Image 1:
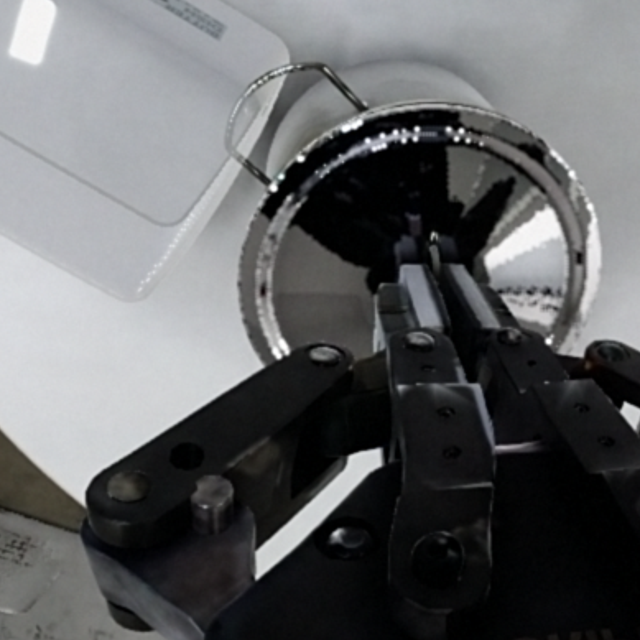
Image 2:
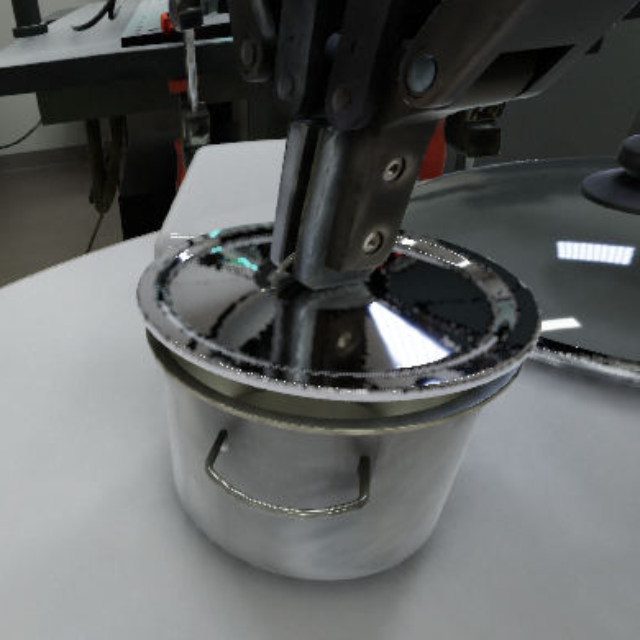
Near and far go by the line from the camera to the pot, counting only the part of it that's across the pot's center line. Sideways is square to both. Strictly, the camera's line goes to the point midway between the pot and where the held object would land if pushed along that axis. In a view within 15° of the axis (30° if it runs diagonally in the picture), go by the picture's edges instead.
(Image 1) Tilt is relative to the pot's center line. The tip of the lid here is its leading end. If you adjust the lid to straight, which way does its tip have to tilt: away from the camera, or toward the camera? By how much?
Toward the camera, 4 degrees
